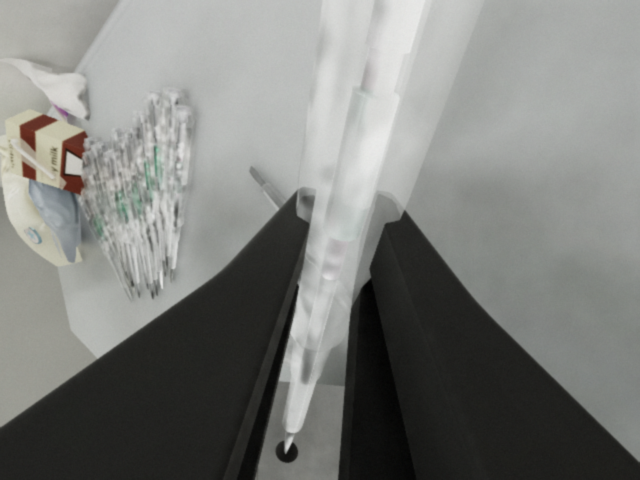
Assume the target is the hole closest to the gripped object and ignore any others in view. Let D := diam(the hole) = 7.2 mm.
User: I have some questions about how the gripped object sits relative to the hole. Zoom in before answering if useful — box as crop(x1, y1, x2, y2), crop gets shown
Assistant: crop(200, 330, 340, 470)
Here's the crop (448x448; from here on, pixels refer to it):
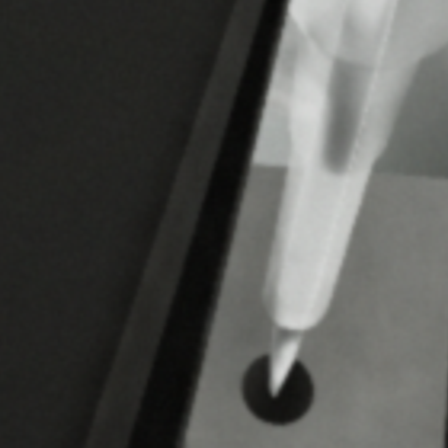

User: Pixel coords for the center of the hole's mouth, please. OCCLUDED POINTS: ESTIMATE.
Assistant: (277, 388)

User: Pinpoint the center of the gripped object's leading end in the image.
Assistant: (276, 373)

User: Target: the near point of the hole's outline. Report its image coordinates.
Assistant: (267, 423)

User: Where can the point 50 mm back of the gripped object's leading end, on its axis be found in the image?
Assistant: (349, 84)

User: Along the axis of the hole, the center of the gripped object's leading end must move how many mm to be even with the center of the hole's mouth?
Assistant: 2 mm

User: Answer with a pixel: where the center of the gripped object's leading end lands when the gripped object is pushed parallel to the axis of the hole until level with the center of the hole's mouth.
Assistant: (272, 387)

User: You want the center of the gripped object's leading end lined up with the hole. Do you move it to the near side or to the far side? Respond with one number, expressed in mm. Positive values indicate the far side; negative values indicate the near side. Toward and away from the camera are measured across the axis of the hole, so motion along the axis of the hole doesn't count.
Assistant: 0

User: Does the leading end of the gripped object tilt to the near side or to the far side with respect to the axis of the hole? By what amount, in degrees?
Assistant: far side, 11 degrees

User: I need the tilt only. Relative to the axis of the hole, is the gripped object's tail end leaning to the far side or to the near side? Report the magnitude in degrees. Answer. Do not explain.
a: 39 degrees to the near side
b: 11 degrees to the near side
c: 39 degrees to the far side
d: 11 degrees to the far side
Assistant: b

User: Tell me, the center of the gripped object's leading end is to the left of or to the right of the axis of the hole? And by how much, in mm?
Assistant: 0 mm

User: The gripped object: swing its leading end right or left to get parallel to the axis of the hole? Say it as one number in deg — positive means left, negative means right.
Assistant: 1

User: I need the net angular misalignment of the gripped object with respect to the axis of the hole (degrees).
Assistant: 11 degrees
